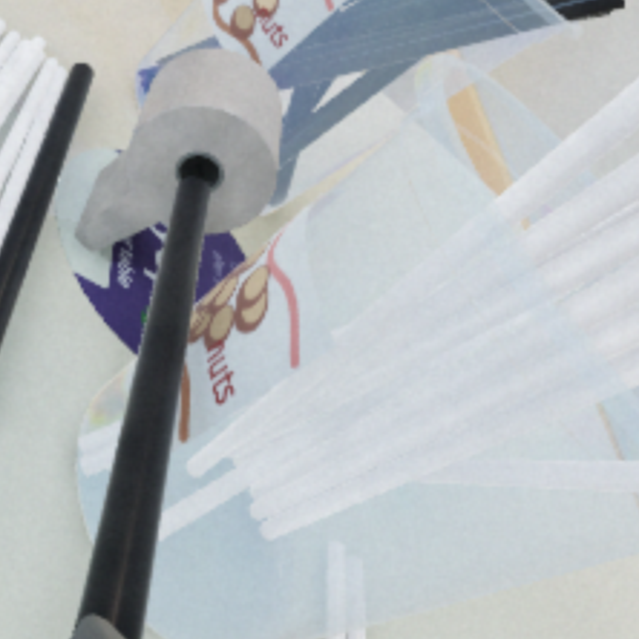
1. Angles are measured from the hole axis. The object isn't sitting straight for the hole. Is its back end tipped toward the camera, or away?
Toward
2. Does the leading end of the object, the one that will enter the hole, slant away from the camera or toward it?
away
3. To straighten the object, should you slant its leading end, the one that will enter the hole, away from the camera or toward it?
toward
